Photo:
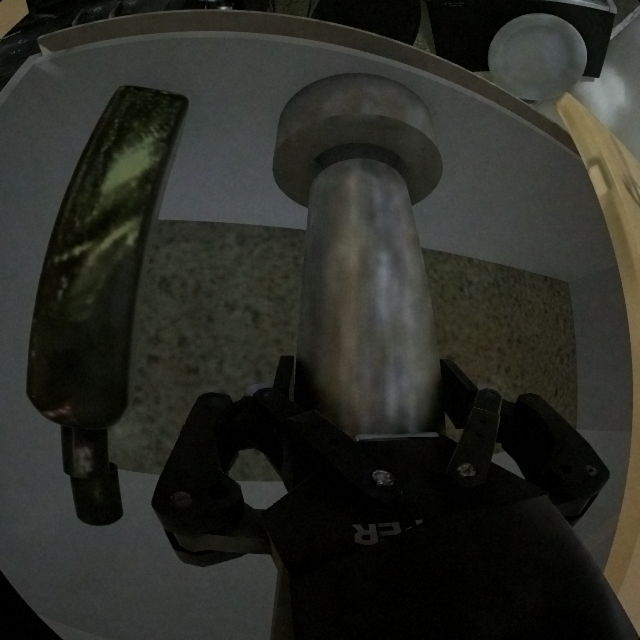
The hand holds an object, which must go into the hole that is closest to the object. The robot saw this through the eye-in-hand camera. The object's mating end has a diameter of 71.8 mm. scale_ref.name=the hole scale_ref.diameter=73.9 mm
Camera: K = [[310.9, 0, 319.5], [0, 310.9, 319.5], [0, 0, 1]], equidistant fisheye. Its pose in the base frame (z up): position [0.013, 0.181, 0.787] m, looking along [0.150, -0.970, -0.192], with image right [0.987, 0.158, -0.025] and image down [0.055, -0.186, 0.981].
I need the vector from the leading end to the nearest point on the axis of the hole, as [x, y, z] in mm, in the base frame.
[-1.0, 3.6, 0.0]
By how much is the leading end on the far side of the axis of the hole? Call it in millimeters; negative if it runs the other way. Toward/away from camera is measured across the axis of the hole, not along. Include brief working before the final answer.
Leading end at (358, 195), hole at (358, 176)
Gap along the axis ≈ 14.8 mm
Pushed straight in, it lands at (358, 179)
Its miss has a component of 3.0 px away from the camera
Scale that way ≈ 0.8 px/mm
Offset = 3.0 / 0.8 = 3.8 mm
So: 3.8
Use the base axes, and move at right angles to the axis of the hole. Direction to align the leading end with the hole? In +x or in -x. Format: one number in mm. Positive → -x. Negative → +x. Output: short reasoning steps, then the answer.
Move right ≈ 0.1 mm, along [0.96, 0.28, 0.00]
Move away from the camera ≈ -3.7 mm, along [0.28, -0.96, 0.00]
x: 0.1 × 0.96 + -3.7 × 0.28 = -0.9 mm
So: 0.9
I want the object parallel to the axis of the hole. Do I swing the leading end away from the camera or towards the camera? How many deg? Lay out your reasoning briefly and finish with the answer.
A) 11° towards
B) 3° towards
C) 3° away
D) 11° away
If it were straight, the object would be seen about 56° from end-on
It's seen about 45° from end-on
Its tail end leans 56 - 45 = 11° towards the camera, so its leading end points away from the camera
So: A
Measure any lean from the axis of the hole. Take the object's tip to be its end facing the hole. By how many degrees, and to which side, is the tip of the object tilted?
2° to the left
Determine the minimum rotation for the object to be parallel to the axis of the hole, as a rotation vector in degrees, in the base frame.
[11, 1, 0]
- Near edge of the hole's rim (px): (356, 142)
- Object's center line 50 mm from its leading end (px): (362, 251)
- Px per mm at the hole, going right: 1.4
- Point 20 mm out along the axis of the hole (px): (358, 198)
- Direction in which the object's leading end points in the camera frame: [0.02, -0.92, 0.38]
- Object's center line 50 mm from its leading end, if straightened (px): (360, 258)
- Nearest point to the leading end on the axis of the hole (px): (358, 192)
